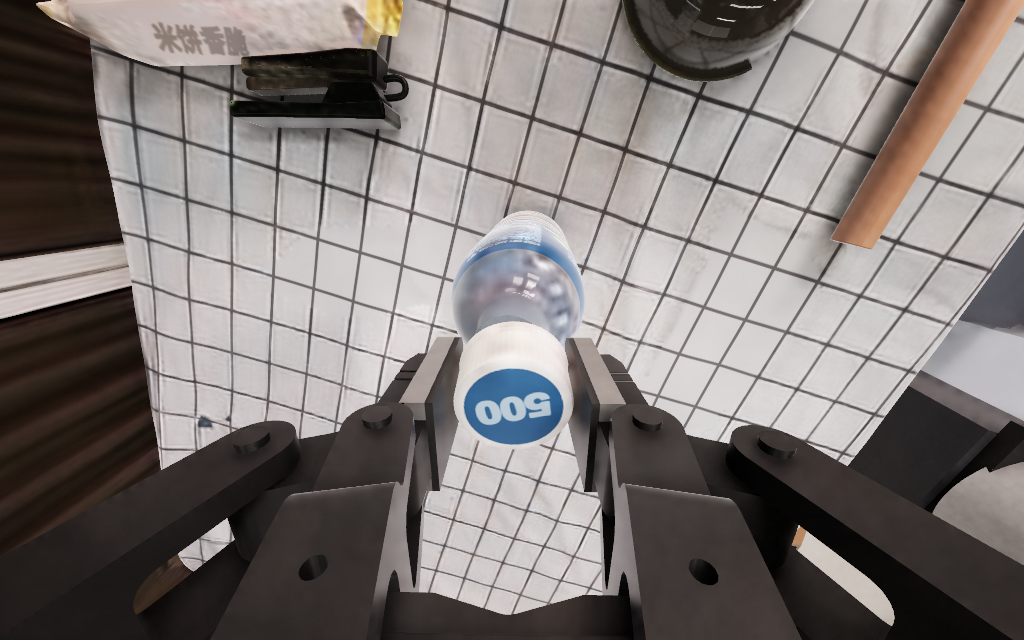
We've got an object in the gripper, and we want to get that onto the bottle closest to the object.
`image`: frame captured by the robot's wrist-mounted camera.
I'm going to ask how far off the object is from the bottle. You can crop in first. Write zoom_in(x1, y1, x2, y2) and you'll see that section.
zoom_in(430, 250, 620, 440)
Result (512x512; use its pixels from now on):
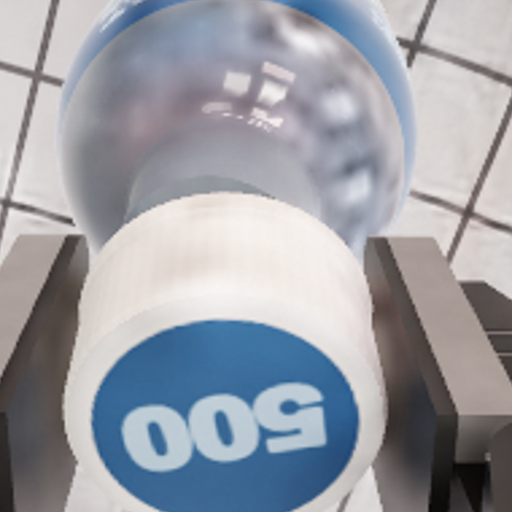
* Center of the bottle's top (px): [211, 268]
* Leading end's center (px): [225, 318]
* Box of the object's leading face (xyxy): [80, 192, 370, 428]
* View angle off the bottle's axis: 26.1 deg
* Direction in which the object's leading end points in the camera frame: [0.01, -0.47, 0.88]
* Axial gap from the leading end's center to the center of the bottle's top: 18.4 mm
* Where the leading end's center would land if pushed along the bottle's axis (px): [235, 248]
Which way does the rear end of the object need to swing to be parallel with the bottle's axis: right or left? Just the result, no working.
Left
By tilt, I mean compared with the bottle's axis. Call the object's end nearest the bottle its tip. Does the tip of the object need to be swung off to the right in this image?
Yes.
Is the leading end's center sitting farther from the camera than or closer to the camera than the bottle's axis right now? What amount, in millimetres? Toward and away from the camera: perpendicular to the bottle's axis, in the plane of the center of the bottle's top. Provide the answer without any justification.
3.4 mm closer
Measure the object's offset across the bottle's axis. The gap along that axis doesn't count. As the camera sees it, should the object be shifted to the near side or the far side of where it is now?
the far side
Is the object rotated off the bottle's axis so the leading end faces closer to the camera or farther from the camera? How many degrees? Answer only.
6.7 deg closer
